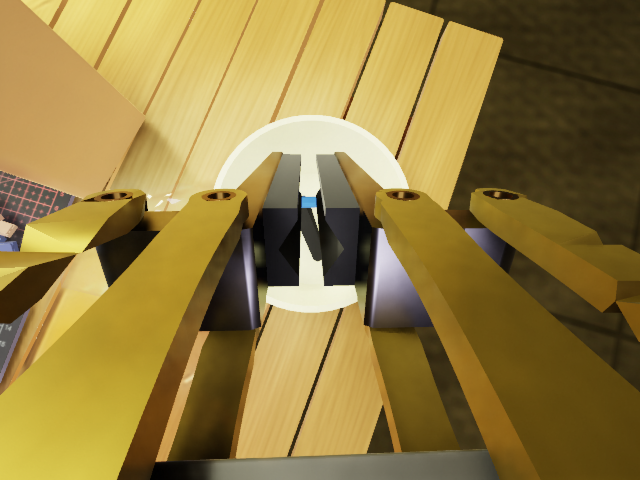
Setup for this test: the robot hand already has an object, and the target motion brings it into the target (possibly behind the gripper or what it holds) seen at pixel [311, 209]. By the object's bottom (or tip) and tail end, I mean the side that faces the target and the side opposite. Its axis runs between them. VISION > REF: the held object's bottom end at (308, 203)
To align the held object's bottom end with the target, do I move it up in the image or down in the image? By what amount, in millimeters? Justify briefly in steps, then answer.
Bottom at (308, 203), target at (311, 209)
Gap along the axis ≈ 11.2 mm
Pushed straight in, it lands at (309, 208)
Its miss has a component of 0.8 px up in the image
Scale that way ≈ 2.06 px/mm
Offset = 0.8 / 2.06 = 0.4 mm
Answer: 0.4 mm down

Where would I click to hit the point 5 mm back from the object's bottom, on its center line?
(308, 200)

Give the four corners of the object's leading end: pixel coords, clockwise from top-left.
(299, 198), (317, 198), (318, 207), (299, 207)

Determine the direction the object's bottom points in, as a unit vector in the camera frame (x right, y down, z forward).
[-0.04, 0.13, 0.99]

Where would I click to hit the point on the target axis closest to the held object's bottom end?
(310, 204)

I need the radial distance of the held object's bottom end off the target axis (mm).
0.7
